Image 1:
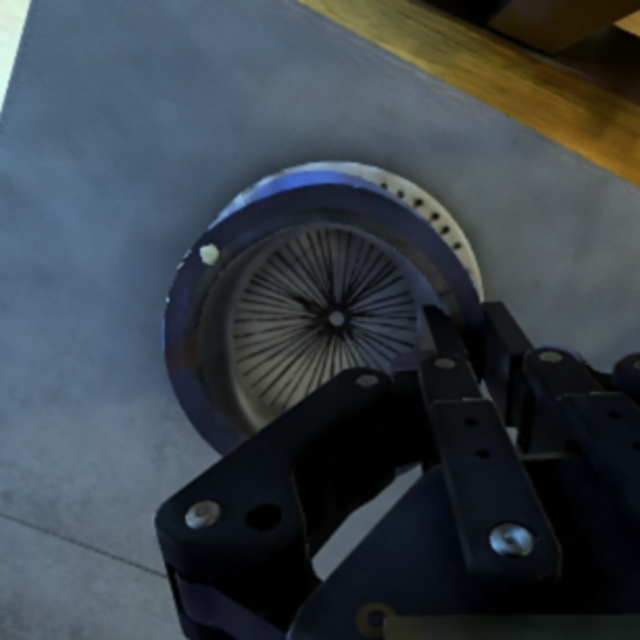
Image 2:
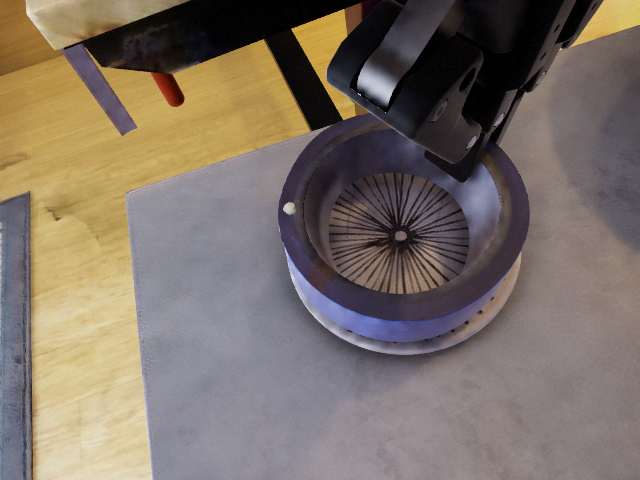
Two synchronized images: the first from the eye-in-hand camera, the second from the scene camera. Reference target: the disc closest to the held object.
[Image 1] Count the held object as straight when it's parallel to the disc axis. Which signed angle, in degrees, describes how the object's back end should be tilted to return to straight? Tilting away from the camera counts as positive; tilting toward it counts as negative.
-2°
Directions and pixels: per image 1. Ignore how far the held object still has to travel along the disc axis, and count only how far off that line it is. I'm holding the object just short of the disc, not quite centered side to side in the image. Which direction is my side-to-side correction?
Rightward.
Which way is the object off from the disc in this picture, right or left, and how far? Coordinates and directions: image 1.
Left, 2.9 mm
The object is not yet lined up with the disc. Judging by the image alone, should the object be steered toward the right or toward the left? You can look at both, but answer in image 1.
Toward the right
